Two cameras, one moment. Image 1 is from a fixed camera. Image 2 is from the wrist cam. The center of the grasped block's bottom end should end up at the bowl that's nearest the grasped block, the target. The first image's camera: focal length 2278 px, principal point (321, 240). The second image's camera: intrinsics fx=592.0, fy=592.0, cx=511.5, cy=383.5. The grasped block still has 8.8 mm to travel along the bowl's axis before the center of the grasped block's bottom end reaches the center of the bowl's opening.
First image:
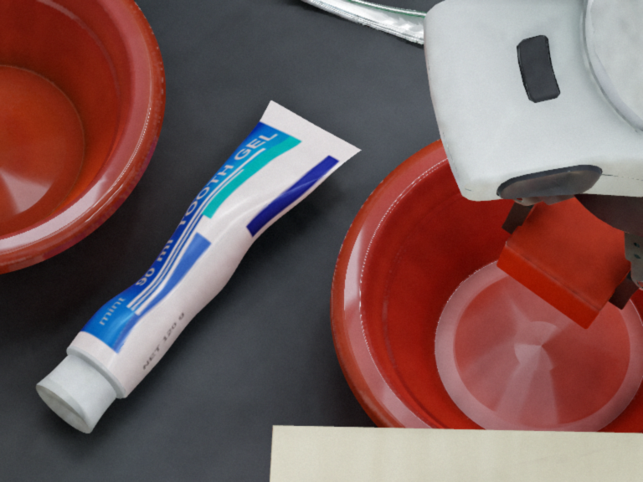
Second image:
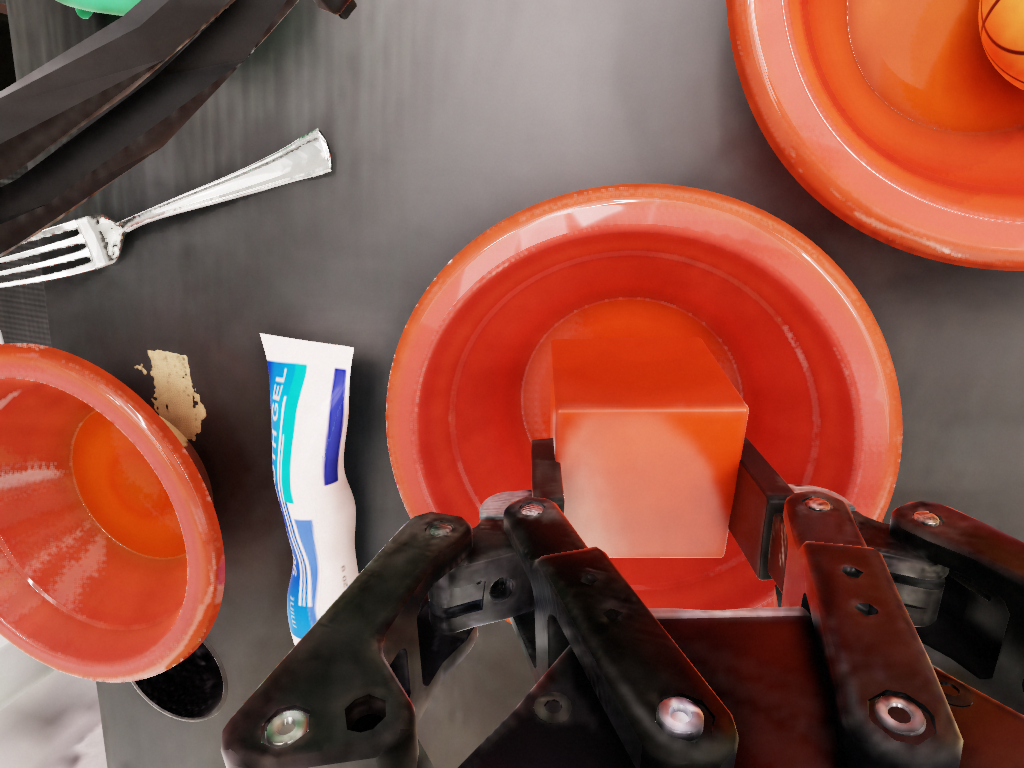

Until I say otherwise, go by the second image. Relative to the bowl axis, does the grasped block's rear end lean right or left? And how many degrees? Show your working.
Leading end at (621, 404)
30 mm back along its center line: (635, 454)
If it were straight, that would be at (614, 435)
The difference has a component of 24.8 px right
At about 3.68 px/mm, that's 24.8 / 3.68 = 6.7 mm
Its rear end leans asin(6.7 / 30) = 13° that way, so its leading end points left
Answer: 13° right

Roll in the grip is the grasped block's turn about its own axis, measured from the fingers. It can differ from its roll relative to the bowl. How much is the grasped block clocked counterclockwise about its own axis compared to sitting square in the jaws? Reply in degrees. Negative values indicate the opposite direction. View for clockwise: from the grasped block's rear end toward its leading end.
-1

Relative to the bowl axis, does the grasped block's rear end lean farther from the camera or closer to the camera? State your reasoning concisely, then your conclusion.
Leading end at (621, 404)
30 mm back along its center line: (635, 454)
If it were straight, that would be at (614, 435)
The difference has a component of 15.7 px farther from the camera
At about 3.36 px/mm, that's 15.7 / 3.36 = 4.7 mm
Its rear end leans asin(4.7 / 30) = 9° that way, so its leading end points closer to the camera
Answer: Farther

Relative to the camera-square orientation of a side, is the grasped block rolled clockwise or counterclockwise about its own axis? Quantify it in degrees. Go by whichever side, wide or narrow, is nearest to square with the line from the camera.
17° clockwise

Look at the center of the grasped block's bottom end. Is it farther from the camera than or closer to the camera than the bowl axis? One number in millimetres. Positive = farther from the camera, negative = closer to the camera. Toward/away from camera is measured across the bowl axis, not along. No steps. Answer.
-19.5

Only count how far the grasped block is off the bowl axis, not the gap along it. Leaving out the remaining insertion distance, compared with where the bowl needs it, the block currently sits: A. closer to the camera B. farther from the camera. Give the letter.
A

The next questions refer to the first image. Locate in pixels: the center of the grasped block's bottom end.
(572, 253)

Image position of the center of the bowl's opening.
(544, 297)

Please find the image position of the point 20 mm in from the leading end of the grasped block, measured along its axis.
(578, 243)

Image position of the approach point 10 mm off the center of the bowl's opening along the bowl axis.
(545, 286)

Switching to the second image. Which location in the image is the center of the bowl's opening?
(618, 450)

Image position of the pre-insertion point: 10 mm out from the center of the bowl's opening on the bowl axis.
(616, 461)

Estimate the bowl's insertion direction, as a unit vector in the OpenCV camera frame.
[0.24, -0.26, 0.94]

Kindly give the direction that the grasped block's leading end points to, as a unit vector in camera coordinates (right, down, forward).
[0.03, -0.44, 0.90]

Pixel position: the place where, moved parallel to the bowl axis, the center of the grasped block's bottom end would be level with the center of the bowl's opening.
(623, 396)

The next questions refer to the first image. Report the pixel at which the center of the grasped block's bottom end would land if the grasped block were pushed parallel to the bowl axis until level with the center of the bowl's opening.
(571, 263)
